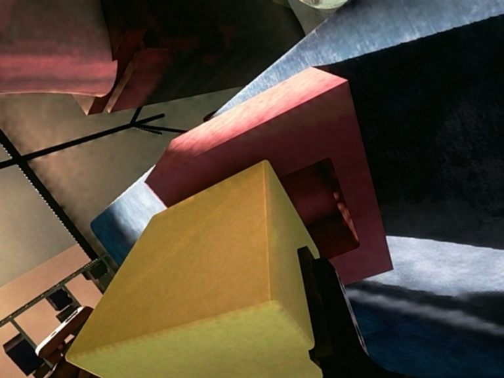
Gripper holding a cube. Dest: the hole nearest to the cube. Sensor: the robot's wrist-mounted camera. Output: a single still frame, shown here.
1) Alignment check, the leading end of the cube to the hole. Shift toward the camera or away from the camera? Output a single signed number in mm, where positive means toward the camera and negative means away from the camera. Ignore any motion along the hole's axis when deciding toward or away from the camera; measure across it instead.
-4.7
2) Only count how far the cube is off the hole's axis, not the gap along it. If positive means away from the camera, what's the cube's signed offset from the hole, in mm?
-4.7 mm
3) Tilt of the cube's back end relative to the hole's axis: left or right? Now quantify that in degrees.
left, 3°
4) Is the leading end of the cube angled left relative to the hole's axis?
no
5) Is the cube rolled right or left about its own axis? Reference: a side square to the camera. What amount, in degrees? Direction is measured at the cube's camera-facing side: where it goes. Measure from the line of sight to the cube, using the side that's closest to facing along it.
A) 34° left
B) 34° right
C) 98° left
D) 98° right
A
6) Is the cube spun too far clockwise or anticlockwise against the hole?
anticlockwise
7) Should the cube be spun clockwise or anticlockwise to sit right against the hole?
clockwise
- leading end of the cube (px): (238, 235)
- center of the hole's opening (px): (287, 232)
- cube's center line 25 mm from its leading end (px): (235, 270)
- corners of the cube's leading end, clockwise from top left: (148, 215), (267, 157), (320, 252), (219, 286)
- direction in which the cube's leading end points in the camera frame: [0.01, -0.54, 0.84]
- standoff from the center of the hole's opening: 2.5 mm
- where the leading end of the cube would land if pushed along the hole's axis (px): (238, 232)
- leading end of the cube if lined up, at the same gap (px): (288, 235)
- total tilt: 3°
